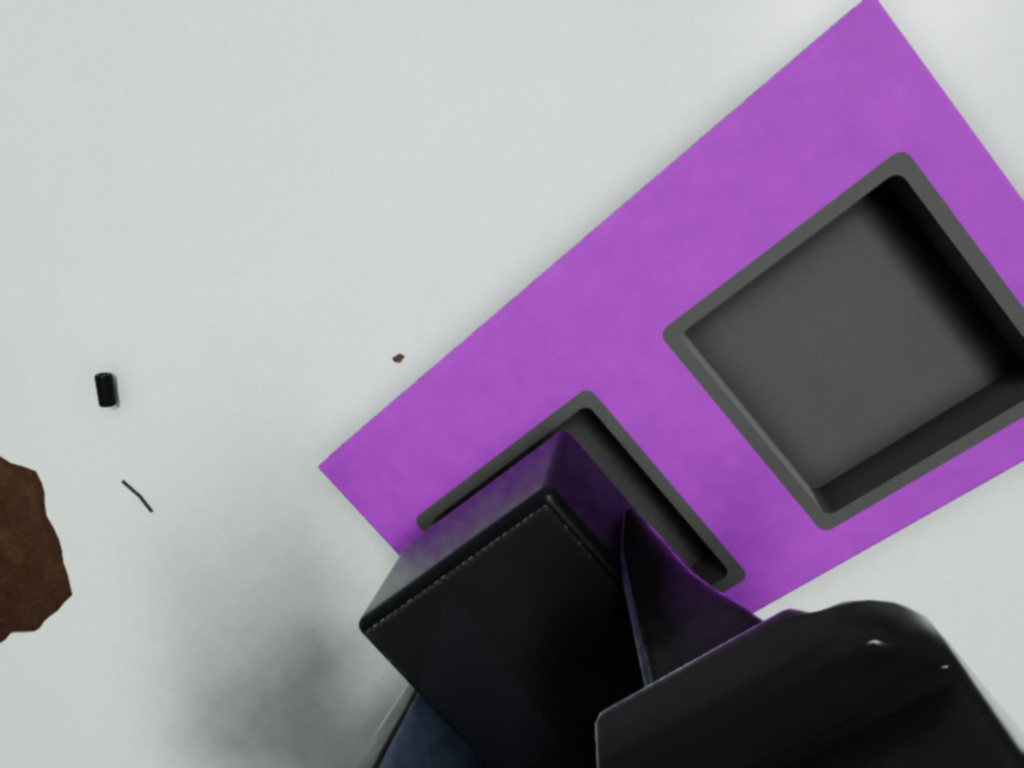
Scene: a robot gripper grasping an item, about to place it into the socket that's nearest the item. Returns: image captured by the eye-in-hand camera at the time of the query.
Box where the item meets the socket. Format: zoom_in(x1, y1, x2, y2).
zoom_in(240, 178, 830, 768)
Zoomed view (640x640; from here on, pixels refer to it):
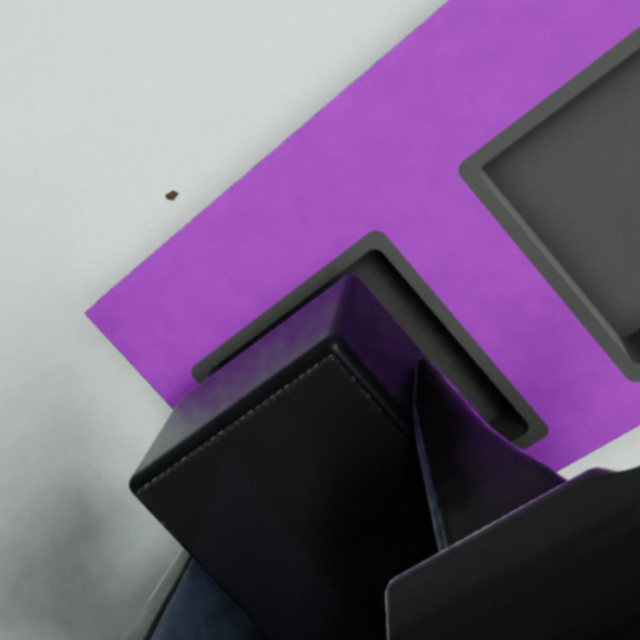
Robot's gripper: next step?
Move the item 3 mm to the right and 2 mm further from the camera. Then slide it straight in.
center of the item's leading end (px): (341, 427)
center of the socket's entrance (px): (363, 400)
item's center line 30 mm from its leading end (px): (320, 527)
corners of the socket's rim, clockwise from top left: (204, 373), (376, 245), (532, 429), (352, 536)
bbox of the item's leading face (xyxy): [177, 267, 516, 566]
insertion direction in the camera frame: [0.18, -0.29, 0.94]
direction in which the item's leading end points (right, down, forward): [0.17, -0.29, 0.94]
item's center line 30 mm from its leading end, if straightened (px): (319, 528)
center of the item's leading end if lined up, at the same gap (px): (356, 437)
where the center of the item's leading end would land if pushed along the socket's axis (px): (349, 391)
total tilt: 1°
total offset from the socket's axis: 4 mm
